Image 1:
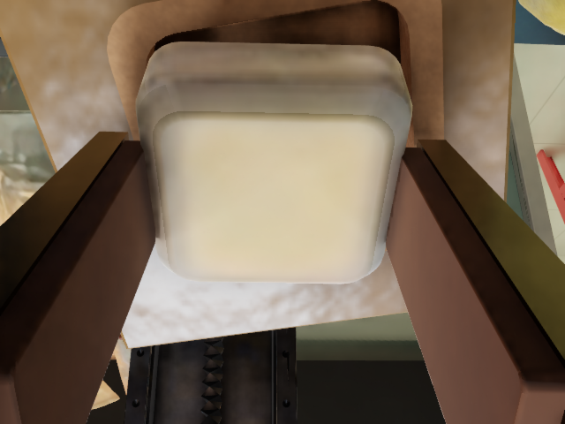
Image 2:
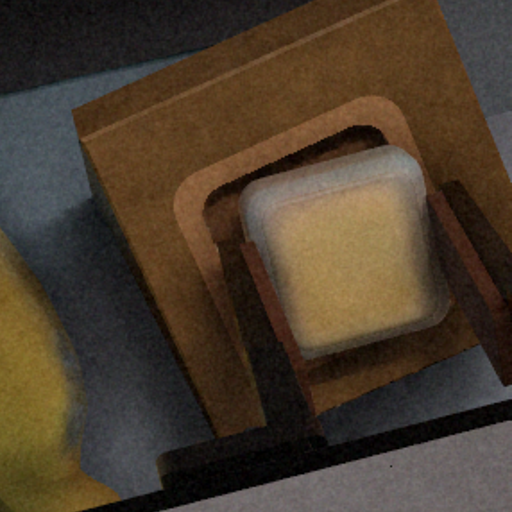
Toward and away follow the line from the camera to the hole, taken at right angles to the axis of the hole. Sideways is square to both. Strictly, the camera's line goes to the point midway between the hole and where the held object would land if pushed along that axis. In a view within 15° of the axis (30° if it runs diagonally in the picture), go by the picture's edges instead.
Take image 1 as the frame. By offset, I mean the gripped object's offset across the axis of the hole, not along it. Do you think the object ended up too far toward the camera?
Yes
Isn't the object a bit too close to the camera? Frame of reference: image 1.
Yes
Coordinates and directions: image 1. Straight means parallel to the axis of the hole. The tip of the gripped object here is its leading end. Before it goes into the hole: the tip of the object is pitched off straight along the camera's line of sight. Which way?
Toward the lens
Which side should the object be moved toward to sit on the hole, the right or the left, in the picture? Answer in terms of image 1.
right
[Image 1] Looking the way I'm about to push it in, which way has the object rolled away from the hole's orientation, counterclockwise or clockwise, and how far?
Clockwise, 11°.
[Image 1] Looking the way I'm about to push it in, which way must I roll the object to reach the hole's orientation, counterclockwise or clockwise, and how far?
Counterclockwise, 11°.
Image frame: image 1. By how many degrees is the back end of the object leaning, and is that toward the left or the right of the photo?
2°, toward the left.
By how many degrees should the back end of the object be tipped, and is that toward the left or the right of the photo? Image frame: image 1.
2°, toward the right.
